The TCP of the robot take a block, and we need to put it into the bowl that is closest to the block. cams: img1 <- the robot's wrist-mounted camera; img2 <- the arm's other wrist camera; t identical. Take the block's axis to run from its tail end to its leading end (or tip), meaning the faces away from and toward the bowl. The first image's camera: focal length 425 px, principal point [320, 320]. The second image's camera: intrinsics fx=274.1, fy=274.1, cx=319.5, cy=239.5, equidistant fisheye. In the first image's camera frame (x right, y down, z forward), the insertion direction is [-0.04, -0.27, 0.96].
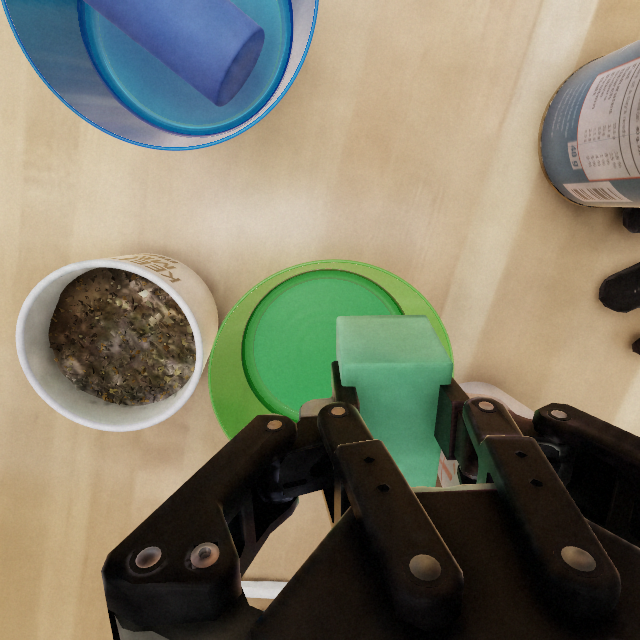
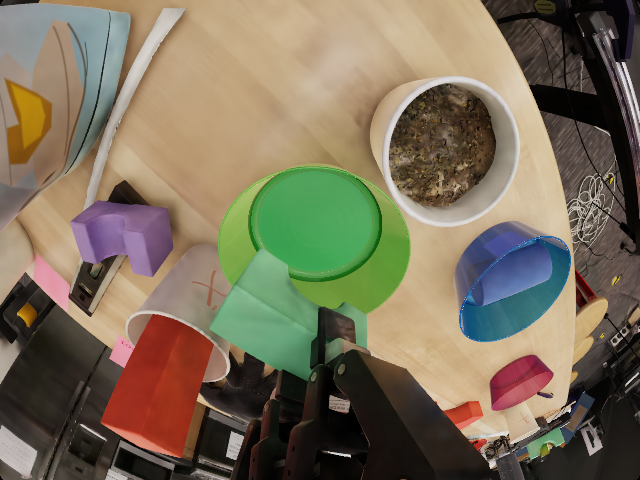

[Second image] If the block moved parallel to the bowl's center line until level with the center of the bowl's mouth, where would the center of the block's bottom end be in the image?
[301, 285]

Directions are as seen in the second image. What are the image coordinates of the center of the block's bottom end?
[300, 302]

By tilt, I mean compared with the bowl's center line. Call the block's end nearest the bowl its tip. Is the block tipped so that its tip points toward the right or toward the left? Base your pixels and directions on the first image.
Its tip points toward the right.

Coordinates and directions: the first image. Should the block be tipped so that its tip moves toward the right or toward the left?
Its tip should move toward the left.

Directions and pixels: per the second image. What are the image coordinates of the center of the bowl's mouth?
[313, 263]

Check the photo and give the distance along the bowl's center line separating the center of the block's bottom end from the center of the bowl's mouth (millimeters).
16

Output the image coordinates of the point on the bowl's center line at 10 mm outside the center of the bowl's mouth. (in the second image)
[313, 273]

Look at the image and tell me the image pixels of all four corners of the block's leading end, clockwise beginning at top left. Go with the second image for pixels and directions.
[261, 245], [368, 314], [332, 346], [234, 288]

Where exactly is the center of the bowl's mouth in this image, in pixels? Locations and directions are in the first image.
[332, 382]

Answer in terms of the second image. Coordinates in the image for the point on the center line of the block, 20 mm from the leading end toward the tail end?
[293, 324]

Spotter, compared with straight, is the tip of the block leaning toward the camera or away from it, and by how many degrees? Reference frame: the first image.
Toward the camera, 9°

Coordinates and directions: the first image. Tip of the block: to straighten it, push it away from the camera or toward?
Away

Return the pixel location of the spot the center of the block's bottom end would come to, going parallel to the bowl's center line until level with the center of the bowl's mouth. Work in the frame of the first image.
[371, 375]

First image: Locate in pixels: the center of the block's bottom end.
[377, 389]

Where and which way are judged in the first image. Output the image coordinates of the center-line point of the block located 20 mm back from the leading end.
[383, 418]

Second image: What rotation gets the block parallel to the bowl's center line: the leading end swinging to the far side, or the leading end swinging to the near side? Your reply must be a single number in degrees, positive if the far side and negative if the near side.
-6

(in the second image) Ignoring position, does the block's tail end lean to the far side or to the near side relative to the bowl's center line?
Near side
